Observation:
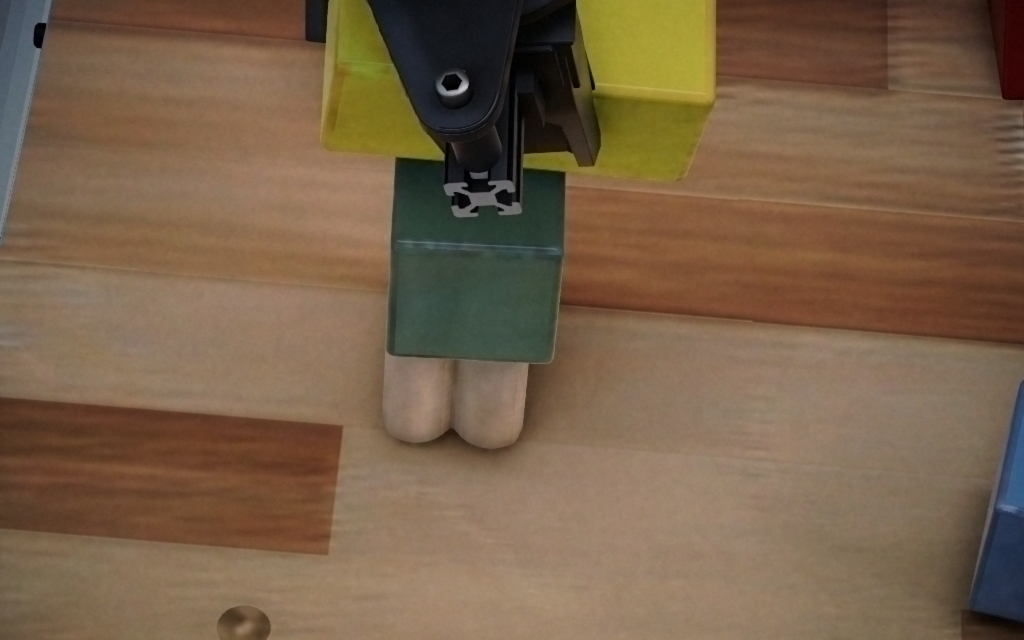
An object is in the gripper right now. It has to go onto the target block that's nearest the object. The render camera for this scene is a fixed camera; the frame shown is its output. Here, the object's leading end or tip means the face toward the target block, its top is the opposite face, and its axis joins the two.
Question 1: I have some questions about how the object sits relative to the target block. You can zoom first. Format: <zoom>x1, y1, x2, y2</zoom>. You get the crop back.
<zoom>250, 0, 780, 530</zoom>
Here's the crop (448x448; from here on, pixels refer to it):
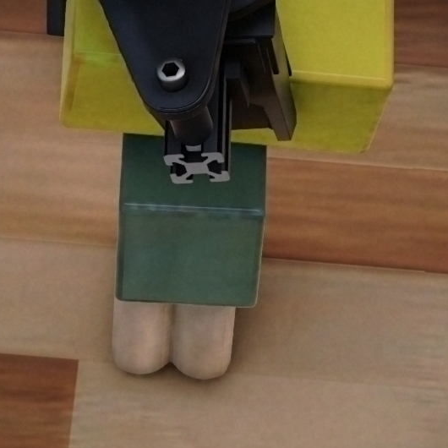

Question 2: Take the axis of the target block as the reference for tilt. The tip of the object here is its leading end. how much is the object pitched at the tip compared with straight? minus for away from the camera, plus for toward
-14.7°

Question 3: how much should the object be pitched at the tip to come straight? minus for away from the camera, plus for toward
+14.7°

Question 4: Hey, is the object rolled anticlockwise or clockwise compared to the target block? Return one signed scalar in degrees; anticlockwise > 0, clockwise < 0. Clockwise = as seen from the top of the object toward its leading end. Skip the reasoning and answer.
1.4

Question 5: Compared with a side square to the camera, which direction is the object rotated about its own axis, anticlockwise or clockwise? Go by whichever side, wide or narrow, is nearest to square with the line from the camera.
Anticlockwise

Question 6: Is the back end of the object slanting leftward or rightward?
It slants rightward.

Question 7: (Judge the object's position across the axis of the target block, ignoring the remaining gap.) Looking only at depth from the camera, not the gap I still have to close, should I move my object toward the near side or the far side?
Toward the near side.

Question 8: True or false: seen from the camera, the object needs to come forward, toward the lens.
True
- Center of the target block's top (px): [194, 155]
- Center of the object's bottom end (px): [216, 78]
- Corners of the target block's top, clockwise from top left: [124, 96], [269, 104], [266, 216], [117, 207]
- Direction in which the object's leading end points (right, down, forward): [-0.13, 0.42, 0.90]
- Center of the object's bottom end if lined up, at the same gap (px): [196, 131]
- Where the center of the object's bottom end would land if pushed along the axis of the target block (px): [214, 102]
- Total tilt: 15.6 degrees
